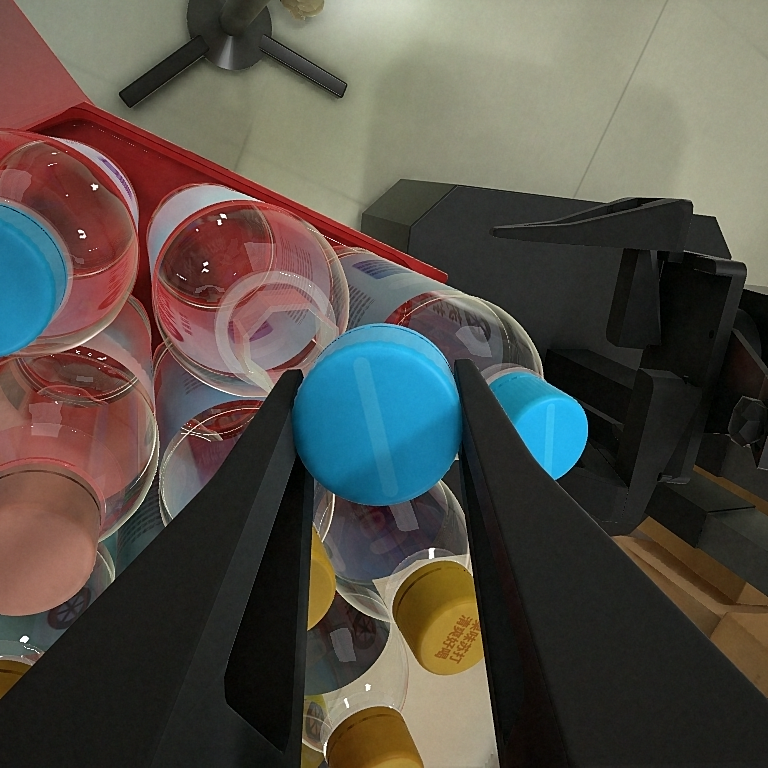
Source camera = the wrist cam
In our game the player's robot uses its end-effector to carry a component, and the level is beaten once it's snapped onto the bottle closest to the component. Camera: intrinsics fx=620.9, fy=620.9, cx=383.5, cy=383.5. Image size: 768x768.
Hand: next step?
Tilt the component's rear end 22 deg right and 7 deg down in the image, pivoting on its leading end. Shift the component 10.7 mm left and 1.6 mm up in the image. Then push it straight on.
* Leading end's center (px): [381, 398]
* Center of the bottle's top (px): [293, 351]
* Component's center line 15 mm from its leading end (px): [377, 419]
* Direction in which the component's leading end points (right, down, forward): [0.04, -0.23, 0.97]
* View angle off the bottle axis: 21 deg
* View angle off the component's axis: 15 deg
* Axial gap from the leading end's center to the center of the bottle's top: 31.1 mm
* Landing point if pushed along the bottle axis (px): [337, 353]
